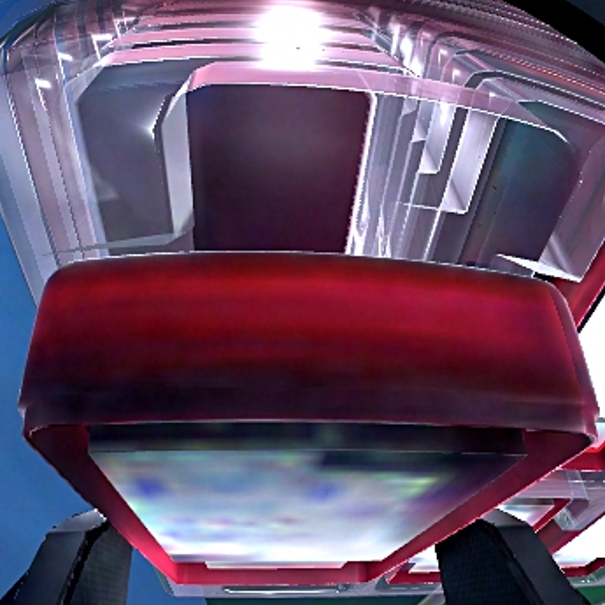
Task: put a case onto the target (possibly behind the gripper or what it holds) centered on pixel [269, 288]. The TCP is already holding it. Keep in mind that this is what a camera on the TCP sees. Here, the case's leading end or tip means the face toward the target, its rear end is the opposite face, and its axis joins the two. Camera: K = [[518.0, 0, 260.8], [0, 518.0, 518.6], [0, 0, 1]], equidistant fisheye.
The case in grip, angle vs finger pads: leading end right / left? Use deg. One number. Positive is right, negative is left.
0
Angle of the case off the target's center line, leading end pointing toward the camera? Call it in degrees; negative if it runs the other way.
10
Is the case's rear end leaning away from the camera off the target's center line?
Yes
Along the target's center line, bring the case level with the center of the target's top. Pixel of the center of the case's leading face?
(277, 289)
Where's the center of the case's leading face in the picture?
(284, 451)
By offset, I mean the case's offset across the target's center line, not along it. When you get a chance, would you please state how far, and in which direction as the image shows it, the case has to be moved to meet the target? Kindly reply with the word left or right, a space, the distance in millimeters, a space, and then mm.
left 2.1 mm
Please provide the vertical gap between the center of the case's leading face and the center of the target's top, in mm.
48.7 mm
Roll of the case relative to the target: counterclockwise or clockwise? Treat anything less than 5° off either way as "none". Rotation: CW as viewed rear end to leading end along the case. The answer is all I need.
none
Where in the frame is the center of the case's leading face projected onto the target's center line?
(274, 450)
